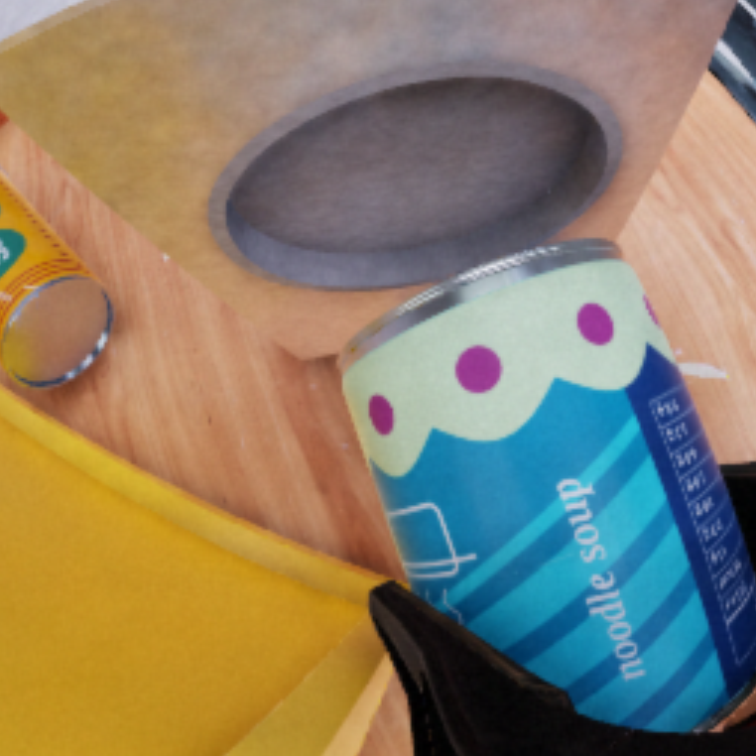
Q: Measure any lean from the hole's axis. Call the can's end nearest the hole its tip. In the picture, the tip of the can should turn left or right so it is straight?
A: right
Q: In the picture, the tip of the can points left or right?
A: left
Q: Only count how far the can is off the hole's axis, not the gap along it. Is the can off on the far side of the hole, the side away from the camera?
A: Yes
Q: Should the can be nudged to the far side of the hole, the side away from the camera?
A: No
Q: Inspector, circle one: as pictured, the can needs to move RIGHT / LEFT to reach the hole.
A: Left
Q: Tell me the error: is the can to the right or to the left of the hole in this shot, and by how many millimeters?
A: To the right, 8 millimeters
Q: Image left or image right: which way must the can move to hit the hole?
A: Image left
